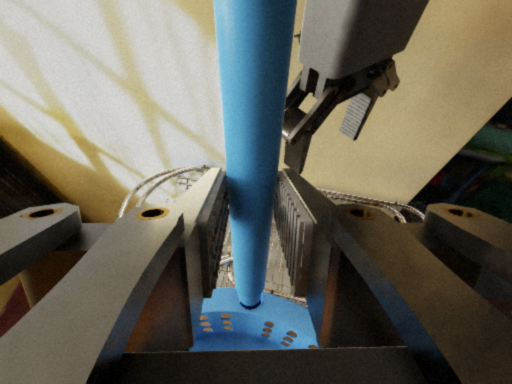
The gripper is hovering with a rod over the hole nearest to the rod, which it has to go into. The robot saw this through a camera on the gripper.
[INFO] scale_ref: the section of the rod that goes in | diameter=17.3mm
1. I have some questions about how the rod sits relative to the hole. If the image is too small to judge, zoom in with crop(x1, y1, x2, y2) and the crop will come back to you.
crop(200, 250, 300, 350)
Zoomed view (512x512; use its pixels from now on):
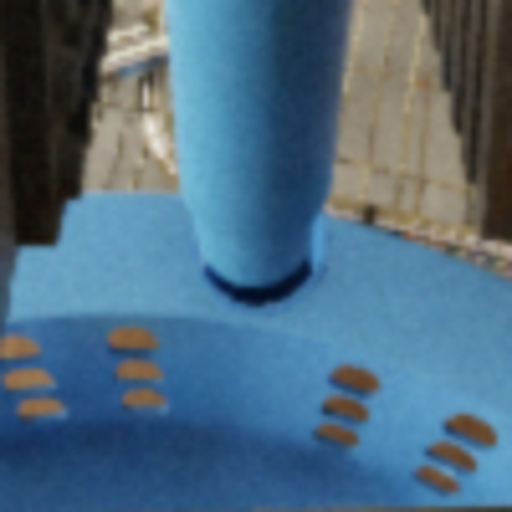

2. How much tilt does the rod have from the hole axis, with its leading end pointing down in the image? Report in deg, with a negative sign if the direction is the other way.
9

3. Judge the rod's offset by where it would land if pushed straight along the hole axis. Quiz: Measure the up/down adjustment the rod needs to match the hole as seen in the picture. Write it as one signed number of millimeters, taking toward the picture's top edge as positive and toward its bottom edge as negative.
+2.7 mm

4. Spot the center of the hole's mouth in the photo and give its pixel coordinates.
(259, 238)

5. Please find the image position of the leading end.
(255, 228)

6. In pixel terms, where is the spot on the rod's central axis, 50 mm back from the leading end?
(258, 43)

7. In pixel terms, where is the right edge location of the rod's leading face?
(313, 229)

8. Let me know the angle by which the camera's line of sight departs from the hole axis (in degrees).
14°

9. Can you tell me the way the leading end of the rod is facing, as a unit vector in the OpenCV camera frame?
[-0.03, 0.73, 0.68]

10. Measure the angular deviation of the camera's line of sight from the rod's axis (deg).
24°

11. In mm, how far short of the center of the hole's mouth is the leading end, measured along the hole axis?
Hard to tell from nearly end-on: roughly 0 to 22 mm. A look from the side would help.

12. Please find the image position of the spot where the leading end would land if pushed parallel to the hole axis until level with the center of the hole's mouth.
(254, 256)

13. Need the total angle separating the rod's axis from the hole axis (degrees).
9°
